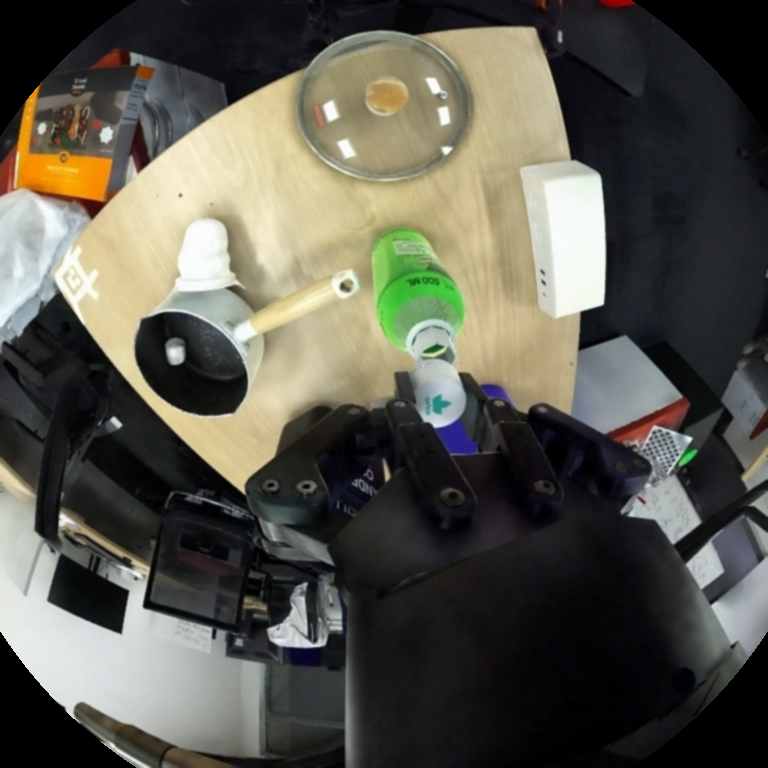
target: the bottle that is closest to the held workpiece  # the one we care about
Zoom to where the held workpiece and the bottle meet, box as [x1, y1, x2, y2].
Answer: [370, 320, 490, 440]
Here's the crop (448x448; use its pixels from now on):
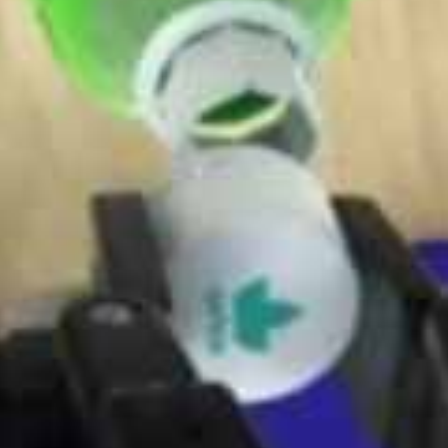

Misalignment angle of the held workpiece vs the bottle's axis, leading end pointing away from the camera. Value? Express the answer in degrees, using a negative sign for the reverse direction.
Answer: +9

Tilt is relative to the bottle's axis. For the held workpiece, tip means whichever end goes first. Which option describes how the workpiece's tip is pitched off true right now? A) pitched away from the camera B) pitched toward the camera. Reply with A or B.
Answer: A

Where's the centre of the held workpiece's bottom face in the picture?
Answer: [231, 235]

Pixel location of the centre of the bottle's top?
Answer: [250, 147]

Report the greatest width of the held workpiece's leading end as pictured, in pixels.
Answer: 202

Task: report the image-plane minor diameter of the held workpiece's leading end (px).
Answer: 172

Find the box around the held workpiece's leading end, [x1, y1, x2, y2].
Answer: [130, 143, 330, 319]

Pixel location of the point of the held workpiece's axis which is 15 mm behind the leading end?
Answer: [247, 292]

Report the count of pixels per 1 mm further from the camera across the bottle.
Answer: 5.0

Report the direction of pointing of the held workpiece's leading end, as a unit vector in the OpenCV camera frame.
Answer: [-0.01, -0.52, 0.85]

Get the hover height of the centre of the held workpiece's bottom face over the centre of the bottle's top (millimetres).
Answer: 17.7

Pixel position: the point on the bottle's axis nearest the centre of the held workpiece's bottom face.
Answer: [272, 219]

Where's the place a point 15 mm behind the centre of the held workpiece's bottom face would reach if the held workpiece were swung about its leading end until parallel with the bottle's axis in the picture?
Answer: [249, 306]

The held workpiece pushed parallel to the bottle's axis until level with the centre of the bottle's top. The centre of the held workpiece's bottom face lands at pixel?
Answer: [212, 162]
